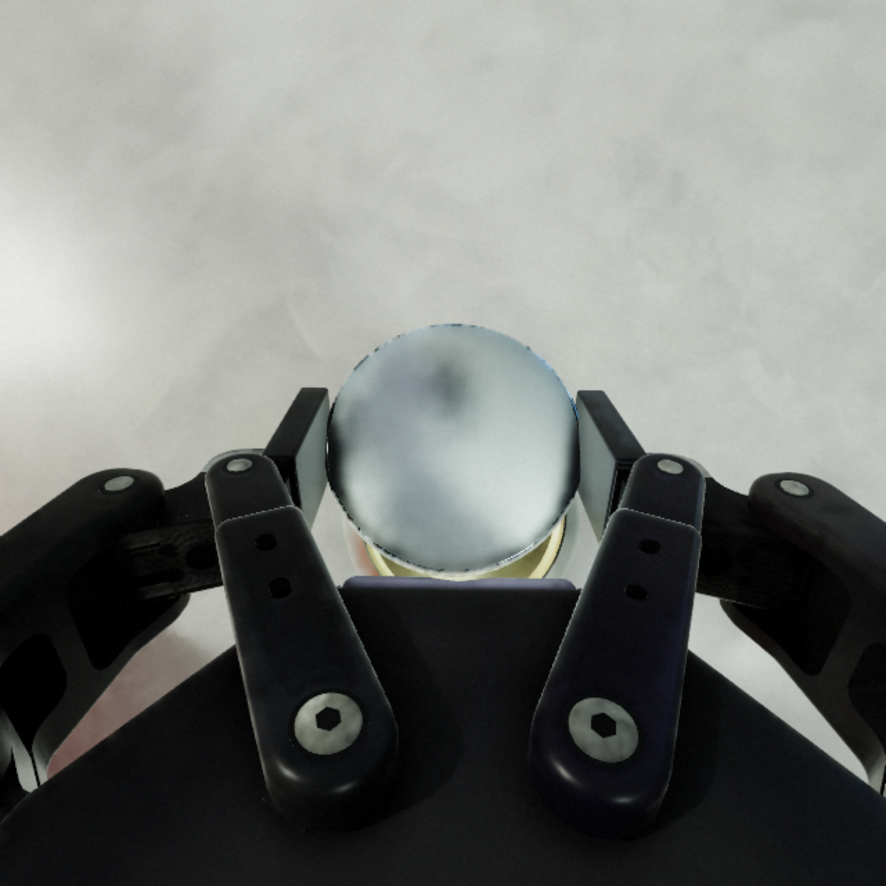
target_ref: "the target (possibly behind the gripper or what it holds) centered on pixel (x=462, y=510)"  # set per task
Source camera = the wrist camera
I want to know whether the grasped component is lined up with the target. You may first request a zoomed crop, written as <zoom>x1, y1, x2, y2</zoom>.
<zoom>80, 180, 620, 720</zoom>
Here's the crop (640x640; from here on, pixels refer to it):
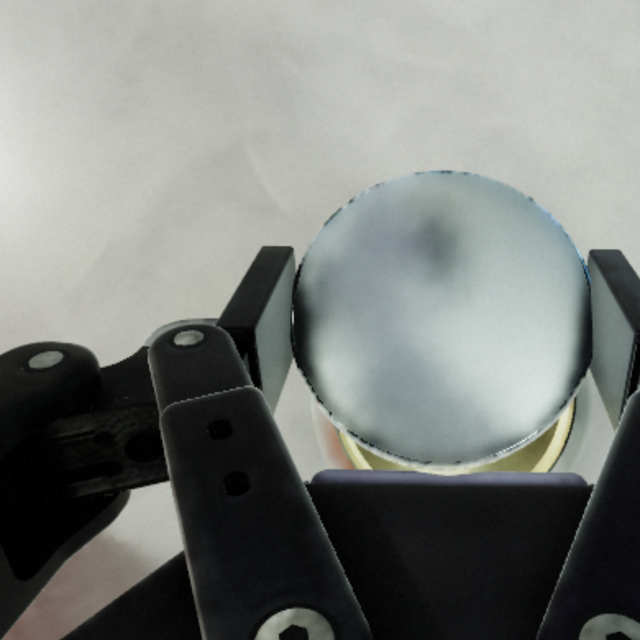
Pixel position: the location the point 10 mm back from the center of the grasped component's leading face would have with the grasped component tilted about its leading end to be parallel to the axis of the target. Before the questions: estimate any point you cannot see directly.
x=441, y=319
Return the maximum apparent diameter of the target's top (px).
251 px
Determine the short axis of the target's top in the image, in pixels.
244 px
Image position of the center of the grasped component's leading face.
x=442, y=324
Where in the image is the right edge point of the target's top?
x=578, y=391
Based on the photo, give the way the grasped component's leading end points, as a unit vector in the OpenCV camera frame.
[0.00, 0.25, 0.97]
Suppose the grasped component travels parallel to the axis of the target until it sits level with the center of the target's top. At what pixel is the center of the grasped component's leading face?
x=442, y=329
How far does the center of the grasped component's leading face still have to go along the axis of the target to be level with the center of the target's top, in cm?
Hard to tell when looking along the axis: probably 0.90 to 2.50 cm. A look from the side would help.
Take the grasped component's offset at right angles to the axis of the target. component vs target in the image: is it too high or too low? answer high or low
high
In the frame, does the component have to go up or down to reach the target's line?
It has to go down in the frame.
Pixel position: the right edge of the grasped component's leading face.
x=584, y=324
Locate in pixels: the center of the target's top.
x=453, y=391
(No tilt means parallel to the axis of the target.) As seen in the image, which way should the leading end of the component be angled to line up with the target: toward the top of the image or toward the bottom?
top
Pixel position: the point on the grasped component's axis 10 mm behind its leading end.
x=442, y=312
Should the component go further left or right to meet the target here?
right
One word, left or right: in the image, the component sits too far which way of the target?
left
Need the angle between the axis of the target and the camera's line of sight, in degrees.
1.0 degrees
